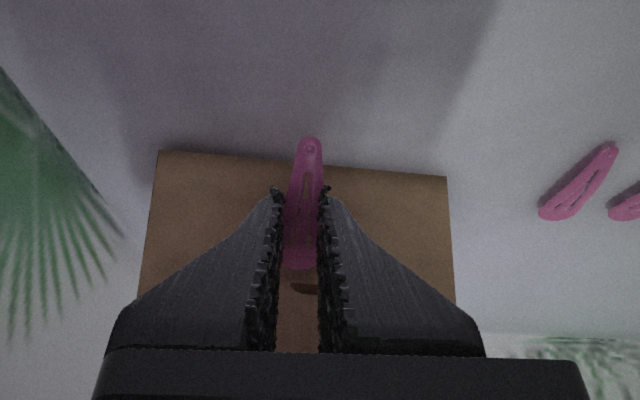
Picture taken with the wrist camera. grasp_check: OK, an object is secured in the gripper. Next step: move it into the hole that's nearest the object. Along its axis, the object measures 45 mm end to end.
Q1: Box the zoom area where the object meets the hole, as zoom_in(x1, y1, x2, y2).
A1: zoom_in(180, 130, 380, 330)
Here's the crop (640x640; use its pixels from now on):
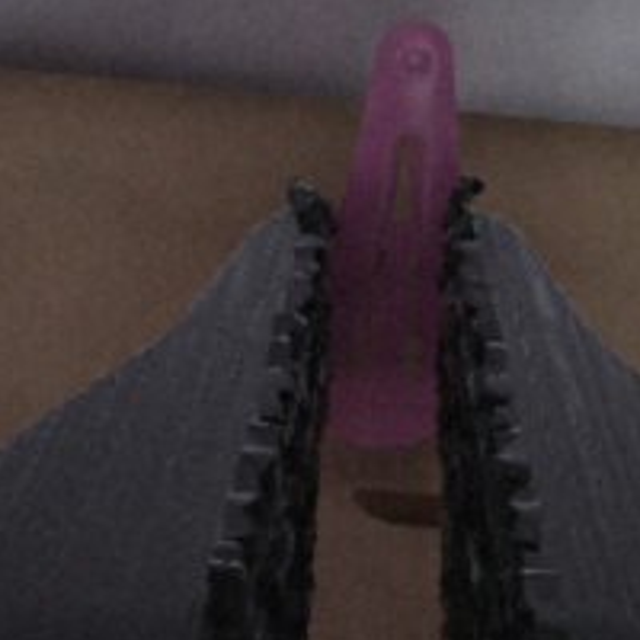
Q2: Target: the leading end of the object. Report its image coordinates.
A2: (377, 446)
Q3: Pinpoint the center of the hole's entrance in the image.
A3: (429, 510)
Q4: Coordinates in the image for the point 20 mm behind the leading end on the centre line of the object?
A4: (394, 280)
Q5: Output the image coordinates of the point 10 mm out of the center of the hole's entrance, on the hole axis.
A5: (446, 470)
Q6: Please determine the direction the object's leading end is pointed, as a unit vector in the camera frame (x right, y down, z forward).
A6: [-0.09, 0.73, 0.68]
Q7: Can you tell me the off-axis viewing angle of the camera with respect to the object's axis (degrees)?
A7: 42 degrees
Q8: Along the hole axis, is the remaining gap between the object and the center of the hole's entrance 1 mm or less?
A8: no
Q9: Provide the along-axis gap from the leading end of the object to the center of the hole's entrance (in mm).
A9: 5.9 mm
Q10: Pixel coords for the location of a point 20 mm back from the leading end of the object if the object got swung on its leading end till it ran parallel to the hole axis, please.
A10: (409, 353)
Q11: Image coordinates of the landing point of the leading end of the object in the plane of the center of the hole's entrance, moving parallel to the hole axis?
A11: (369, 470)
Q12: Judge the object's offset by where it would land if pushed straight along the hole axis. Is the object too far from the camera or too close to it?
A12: Too far from the camera, by 1.5 mm.
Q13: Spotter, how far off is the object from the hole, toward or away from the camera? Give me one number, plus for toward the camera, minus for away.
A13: -1.5 mm
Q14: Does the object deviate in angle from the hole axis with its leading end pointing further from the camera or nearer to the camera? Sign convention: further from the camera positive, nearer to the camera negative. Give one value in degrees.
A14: -18
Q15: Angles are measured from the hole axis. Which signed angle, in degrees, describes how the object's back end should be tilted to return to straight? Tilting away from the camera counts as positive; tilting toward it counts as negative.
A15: -18°
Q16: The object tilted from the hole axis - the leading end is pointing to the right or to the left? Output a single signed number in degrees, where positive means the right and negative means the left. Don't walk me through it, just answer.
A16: 10
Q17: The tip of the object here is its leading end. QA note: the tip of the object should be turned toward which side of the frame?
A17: Left
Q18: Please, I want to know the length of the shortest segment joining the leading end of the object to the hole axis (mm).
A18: 6.4 mm
